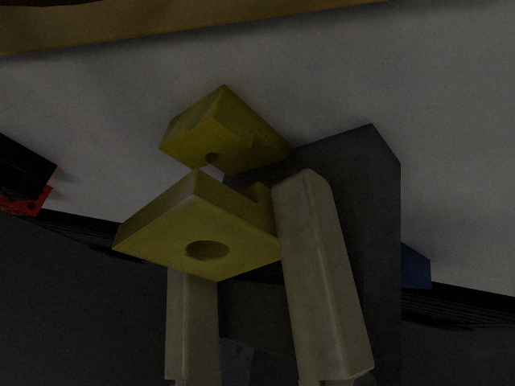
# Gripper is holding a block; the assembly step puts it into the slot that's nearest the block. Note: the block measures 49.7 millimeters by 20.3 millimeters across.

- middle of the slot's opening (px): (270, 260)
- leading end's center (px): (255, 247)
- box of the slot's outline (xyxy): [230, 237, 319, 288]
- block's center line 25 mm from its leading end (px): (211, 227)
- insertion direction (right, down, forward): [0.67, 0.44, 0.60]
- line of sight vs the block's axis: 49°
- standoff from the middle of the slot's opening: 12.5 mm
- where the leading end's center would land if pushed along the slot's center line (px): (272, 255)
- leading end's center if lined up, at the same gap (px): (252, 252)

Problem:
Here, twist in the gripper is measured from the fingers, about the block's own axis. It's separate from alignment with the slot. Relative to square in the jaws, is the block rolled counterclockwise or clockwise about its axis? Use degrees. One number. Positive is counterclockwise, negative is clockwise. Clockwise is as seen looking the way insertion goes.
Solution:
2

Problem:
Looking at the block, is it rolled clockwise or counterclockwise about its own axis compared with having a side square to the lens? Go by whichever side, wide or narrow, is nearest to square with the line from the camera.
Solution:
counterclockwise

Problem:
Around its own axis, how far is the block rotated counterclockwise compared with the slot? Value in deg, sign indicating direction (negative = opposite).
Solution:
17

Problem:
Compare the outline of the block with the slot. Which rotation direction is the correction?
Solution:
Clockwise
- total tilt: 1°
